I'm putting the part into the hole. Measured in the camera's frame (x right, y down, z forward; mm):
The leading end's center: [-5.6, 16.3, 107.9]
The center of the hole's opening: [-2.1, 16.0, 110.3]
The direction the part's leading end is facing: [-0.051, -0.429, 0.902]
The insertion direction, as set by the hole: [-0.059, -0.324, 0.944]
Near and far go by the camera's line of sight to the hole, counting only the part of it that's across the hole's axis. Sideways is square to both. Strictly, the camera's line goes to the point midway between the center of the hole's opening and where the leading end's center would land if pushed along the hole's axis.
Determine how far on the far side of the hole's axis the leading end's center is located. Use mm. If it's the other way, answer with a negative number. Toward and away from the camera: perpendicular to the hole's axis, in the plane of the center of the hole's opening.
-0.6
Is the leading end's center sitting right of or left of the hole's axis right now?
left
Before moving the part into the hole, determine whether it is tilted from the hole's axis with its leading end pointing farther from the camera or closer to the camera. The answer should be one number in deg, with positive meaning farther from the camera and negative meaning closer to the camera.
-6.5
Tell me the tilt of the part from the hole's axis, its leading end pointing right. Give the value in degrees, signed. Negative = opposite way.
+0.7
